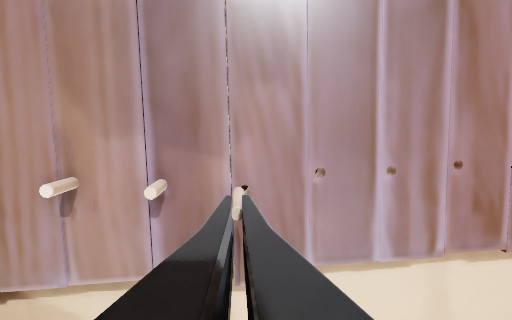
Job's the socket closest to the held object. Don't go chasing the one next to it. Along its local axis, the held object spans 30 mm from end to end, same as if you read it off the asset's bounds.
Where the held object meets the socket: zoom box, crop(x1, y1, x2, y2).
crop(190, 140, 290, 240)
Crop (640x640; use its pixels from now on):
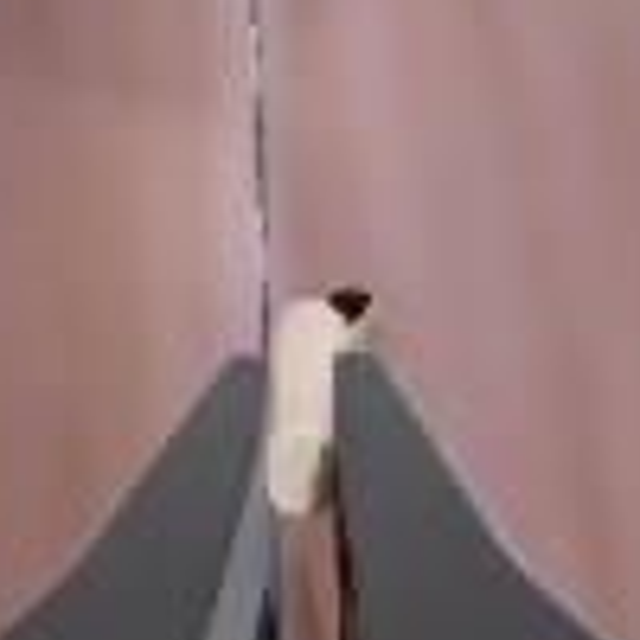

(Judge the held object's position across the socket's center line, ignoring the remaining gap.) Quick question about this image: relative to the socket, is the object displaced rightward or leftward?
It's displaced leftward.

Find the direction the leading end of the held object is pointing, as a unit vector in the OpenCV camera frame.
[-0.05, -0.16, 0.99]

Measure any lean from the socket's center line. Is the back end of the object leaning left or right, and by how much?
Left, 3°

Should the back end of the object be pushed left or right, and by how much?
Right, 3°

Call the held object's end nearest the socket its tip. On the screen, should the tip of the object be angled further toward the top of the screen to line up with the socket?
No

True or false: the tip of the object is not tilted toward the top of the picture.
False

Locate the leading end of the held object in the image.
(309, 333)

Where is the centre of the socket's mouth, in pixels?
(349, 323)

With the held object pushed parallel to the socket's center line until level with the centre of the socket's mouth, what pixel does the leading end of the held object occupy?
(306, 317)
